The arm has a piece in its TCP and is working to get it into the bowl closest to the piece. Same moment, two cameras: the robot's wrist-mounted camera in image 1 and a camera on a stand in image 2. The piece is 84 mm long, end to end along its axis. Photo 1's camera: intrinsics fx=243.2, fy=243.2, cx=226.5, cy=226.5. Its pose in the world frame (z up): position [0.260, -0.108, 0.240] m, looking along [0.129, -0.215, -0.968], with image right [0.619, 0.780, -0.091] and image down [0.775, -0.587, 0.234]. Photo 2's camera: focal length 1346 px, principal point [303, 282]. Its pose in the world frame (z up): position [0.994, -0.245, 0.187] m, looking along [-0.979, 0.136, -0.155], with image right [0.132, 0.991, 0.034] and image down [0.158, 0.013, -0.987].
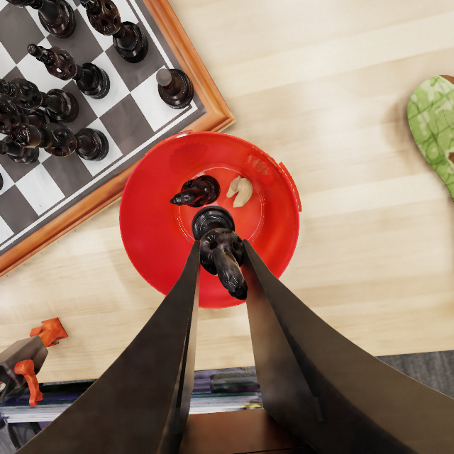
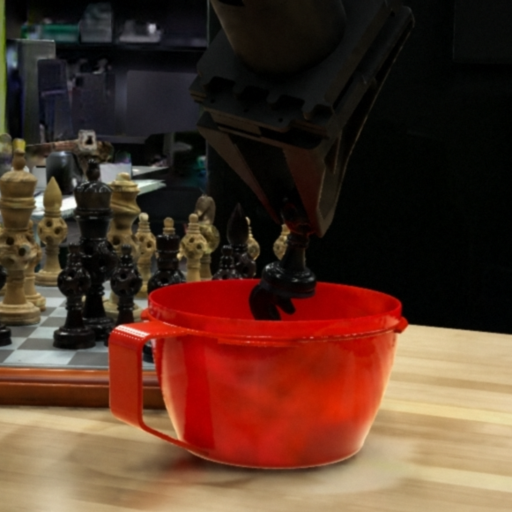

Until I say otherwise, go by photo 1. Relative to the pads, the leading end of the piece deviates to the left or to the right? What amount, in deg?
Left, 3°
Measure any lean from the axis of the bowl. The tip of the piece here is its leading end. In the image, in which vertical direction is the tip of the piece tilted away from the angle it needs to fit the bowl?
Up
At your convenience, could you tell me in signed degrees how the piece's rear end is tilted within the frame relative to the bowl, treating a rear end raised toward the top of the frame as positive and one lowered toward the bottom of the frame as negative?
-4°
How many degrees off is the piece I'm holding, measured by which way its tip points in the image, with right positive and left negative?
-14°
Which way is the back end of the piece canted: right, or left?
It's canted right.
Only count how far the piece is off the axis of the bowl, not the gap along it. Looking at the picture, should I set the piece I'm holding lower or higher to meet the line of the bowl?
lower
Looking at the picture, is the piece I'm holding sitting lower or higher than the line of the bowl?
higher
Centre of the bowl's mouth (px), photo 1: [206, 227]
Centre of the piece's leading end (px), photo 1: [213, 226]
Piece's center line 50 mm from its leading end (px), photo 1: [221, 254]
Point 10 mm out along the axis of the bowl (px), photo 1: [203, 230]
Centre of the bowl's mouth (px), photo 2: [275, 298]
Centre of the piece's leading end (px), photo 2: [287, 288]
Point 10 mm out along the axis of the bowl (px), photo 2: [275, 280]
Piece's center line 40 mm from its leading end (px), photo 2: [301, 219]
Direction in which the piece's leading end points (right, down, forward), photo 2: [-0.20, 0.92, 0.33]
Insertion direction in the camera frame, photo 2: [-0.03, 0.99, 0.16]
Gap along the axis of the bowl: 6.2 mm
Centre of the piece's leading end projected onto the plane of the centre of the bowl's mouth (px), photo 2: [287, 299]
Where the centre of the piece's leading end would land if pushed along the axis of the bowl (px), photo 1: [214, 224]
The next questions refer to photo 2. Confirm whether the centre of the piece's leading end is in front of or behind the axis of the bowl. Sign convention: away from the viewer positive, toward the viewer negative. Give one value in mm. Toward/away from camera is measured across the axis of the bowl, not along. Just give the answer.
-1.0
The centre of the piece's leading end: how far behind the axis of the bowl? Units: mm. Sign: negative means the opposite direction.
-1.0
